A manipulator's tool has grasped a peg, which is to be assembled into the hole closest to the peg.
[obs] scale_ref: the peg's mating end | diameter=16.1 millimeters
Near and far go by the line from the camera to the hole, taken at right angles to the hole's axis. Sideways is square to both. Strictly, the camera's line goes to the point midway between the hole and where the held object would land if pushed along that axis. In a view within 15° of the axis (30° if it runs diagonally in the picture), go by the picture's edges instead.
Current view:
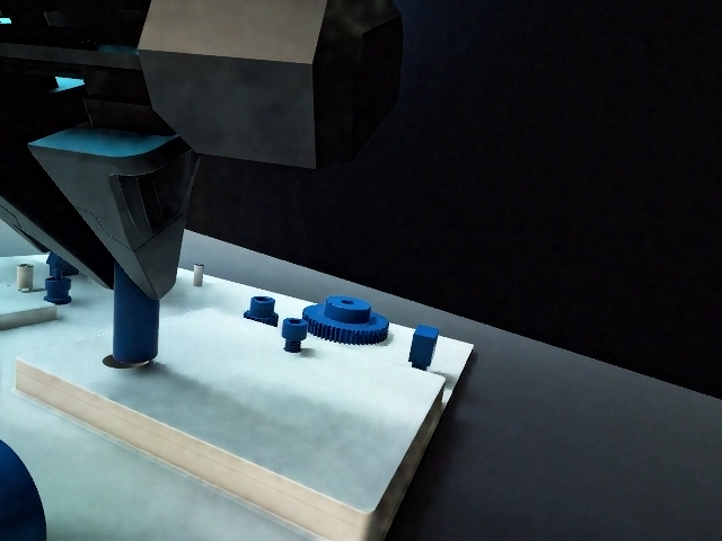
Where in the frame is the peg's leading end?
(135, 355)
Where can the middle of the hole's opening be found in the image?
(126, 359)
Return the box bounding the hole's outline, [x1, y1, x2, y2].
[102, 351, 149, 368]
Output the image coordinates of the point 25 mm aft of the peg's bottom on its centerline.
(137, 296)
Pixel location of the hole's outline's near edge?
(125, 368)
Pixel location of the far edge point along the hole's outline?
(127, 351)
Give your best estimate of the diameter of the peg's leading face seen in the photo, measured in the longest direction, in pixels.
45 px
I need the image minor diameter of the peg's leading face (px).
16 px
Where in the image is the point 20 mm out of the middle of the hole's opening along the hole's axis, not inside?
(129, 313)
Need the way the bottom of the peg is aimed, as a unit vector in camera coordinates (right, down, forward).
[-0.14, 0.97, 0.20]
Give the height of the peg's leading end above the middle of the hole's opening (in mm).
4 mm
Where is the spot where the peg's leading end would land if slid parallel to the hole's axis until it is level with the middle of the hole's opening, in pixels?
(135, 364)
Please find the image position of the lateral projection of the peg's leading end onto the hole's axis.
(127, 351)
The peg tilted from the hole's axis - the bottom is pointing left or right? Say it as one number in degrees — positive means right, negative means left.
2
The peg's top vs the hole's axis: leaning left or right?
left
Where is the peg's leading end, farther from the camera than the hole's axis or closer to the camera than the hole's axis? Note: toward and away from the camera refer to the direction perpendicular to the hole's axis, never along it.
closer
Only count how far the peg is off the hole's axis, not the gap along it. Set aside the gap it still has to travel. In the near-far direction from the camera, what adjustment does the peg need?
Move it farther from the camera.
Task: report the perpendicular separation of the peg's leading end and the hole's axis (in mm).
6 mm
